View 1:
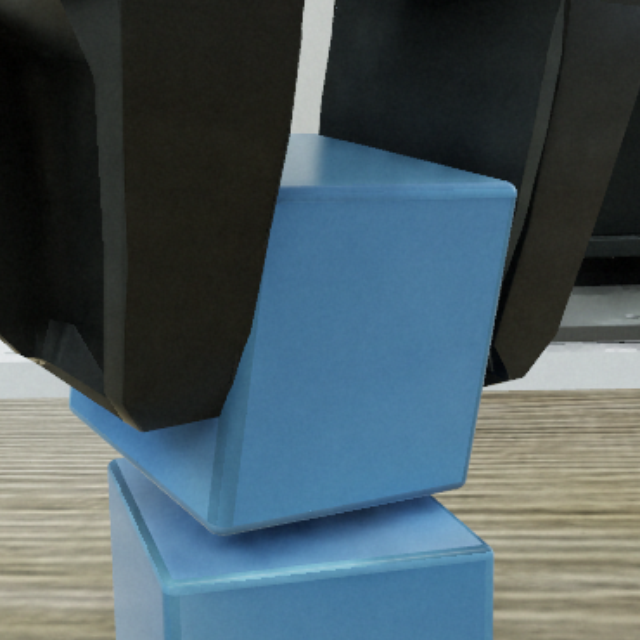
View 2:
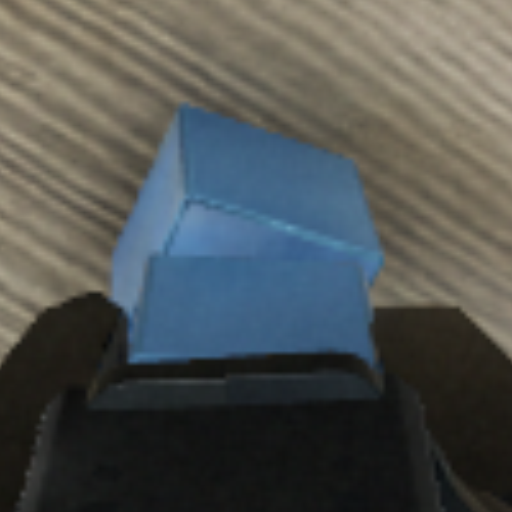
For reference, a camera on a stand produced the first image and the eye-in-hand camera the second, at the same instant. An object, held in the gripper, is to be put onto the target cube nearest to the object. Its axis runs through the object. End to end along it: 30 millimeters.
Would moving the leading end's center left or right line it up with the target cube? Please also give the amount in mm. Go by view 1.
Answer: Right, 2.1 mm
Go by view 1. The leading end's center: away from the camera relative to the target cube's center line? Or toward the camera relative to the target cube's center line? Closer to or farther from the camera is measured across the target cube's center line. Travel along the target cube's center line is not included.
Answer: Away
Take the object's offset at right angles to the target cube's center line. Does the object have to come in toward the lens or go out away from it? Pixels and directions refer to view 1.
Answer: in
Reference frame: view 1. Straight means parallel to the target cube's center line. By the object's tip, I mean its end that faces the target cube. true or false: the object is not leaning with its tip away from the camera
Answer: false
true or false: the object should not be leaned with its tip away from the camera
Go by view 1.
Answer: true
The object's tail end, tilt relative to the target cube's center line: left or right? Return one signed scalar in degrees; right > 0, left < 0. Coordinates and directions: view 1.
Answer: 8
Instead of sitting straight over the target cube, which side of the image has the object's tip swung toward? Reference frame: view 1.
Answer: Left
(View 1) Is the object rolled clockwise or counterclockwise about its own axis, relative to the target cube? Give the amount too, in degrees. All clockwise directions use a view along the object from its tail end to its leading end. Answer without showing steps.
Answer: Counterclockwise, 20°
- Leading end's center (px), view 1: (256, 449)
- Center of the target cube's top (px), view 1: (279, 496)
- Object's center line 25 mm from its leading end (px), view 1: (287, 204)
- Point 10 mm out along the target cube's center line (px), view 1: (276, 399)
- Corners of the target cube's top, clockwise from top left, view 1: (104, 456), (364, 431), (503, 548), (161, 587)
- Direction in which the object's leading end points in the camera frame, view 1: [-0.08, 0.97, 0.23]
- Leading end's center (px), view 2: (249, 349)
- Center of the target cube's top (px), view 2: (245, 315)
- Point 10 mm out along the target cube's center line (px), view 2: (250, 358)
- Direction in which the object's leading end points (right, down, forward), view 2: [0.10, -0.27, 0.96]
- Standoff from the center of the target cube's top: 4.1 mm
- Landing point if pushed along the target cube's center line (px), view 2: (247, 332)
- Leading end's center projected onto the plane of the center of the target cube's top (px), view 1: (257, 488)
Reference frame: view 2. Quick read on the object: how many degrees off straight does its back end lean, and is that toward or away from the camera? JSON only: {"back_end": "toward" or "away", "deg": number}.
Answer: {"back_end": "toward", "deg": 8}
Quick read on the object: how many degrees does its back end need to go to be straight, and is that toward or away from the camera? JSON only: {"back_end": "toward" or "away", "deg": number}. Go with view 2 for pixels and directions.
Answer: {"back_end": "away", "deg": 8}
